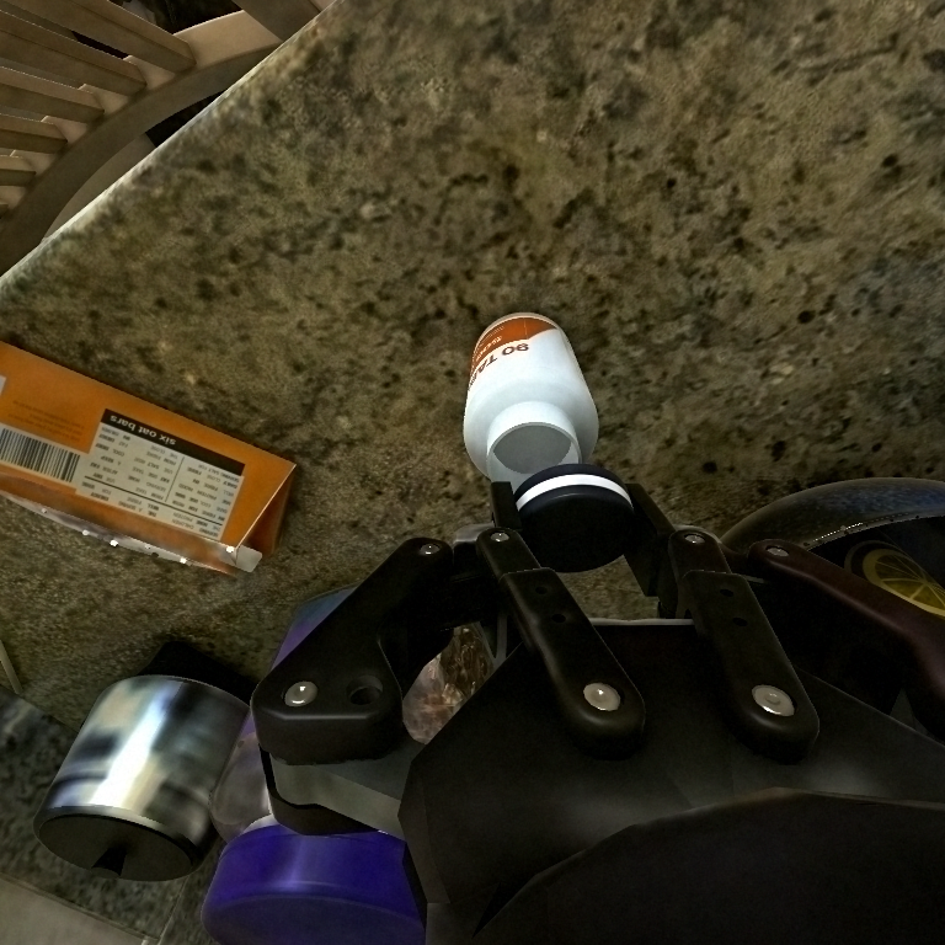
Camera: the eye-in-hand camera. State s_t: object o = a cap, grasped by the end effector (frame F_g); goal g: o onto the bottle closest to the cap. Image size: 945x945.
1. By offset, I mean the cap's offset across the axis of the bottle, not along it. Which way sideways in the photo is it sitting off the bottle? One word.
right
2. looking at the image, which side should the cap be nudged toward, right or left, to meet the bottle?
left
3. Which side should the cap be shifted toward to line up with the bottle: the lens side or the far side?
the lens side
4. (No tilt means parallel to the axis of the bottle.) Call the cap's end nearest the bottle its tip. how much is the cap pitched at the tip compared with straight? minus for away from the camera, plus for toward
+12°
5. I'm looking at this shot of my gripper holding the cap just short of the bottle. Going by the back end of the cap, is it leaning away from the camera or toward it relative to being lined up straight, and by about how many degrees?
Away from the camera, 12°
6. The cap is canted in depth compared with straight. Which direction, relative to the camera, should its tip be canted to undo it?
Away from the camera
